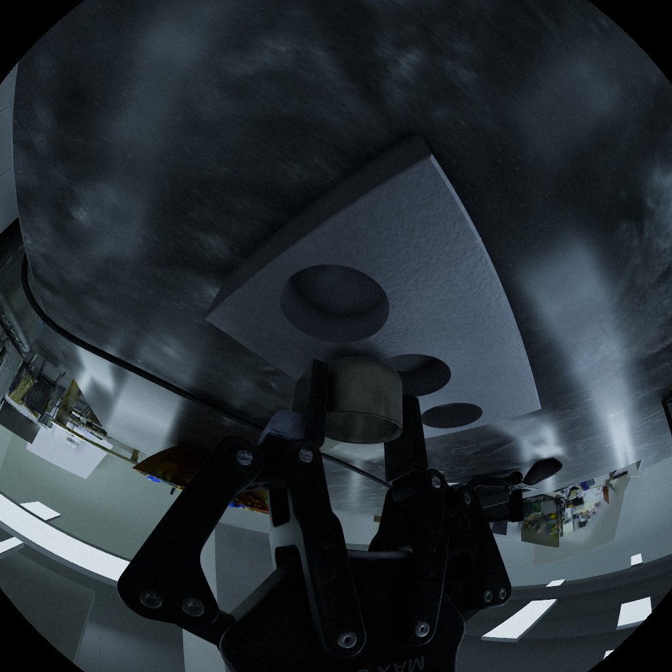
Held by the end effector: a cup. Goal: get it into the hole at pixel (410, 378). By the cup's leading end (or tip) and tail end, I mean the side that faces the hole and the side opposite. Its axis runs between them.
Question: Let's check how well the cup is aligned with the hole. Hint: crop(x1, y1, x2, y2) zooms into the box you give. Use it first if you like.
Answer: crop(160, 190, 500, 530)
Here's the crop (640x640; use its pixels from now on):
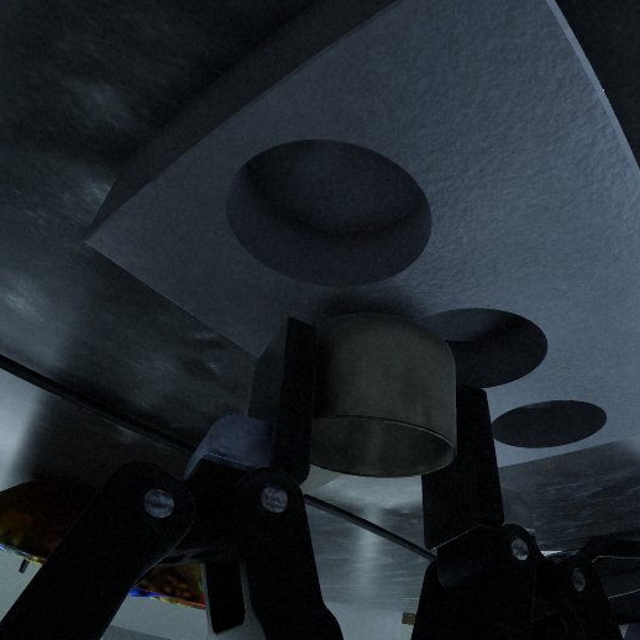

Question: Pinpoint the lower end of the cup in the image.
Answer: [375, 349]

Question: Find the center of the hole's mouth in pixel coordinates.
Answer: [470, 353]

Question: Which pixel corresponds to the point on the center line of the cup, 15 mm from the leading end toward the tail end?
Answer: [371, 402]

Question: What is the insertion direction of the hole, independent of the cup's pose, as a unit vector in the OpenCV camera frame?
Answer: [0.12, -0.78, 0.62]

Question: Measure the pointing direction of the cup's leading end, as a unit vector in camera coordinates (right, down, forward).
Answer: [0.12, -0.79, 0.60]

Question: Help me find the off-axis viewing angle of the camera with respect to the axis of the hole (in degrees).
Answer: 59

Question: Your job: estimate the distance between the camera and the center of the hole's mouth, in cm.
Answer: 14.8 cm

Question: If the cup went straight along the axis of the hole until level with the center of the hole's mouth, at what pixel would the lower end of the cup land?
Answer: [377, 335]

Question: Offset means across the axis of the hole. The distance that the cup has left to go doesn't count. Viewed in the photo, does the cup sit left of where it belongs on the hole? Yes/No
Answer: Yes

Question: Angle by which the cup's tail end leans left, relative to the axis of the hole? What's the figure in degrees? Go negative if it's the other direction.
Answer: 0

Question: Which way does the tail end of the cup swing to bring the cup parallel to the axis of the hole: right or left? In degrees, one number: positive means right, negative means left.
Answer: 0

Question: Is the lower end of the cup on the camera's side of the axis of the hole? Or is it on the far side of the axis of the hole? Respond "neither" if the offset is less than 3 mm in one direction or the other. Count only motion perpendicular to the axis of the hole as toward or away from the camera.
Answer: Camera's side

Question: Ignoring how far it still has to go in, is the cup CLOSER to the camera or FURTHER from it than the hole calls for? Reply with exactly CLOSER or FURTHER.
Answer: CLOSER
